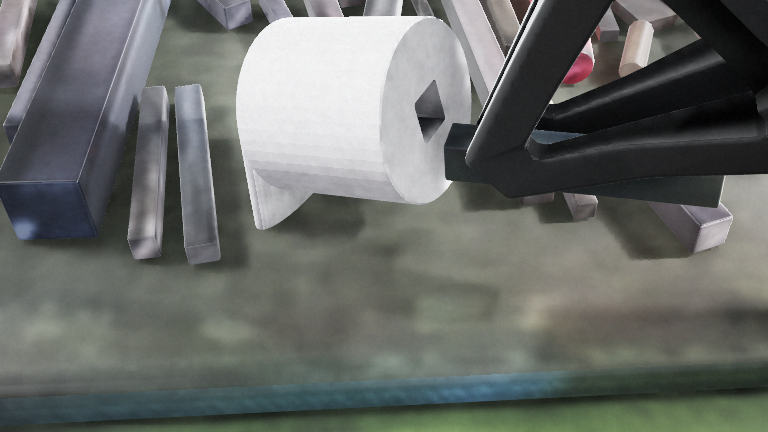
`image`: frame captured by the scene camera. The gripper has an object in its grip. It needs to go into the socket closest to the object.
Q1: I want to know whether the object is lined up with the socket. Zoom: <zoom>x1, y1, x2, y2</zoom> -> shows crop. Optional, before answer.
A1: <zoom>310, 60, 520, 270</zoom>
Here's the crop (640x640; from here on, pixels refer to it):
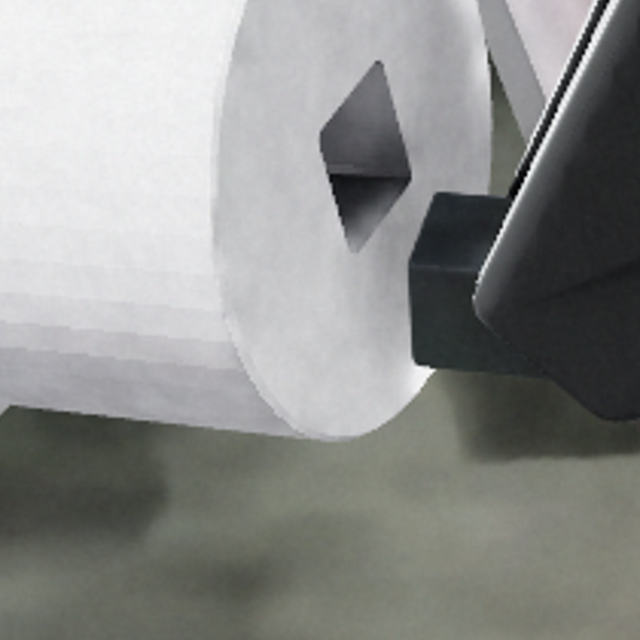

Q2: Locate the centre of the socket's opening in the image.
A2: (366, 158)

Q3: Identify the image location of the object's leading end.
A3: (421, 278)

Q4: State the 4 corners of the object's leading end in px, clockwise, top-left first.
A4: (432, 185), (437, 292), (409, 370), (403, 262)

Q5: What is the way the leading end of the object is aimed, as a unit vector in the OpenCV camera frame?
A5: [-0.96, -0.11, 0.26]

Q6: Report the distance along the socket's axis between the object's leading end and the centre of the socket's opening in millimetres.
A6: 5.7 mm

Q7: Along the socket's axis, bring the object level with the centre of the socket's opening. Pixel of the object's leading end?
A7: (355, 273)

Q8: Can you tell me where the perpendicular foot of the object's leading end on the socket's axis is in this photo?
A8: (432, 161)

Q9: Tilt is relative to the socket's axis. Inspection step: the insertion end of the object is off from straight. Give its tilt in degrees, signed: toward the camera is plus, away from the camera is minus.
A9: 16.2°

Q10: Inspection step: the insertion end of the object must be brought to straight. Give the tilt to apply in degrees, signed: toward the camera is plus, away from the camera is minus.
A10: -16.2°
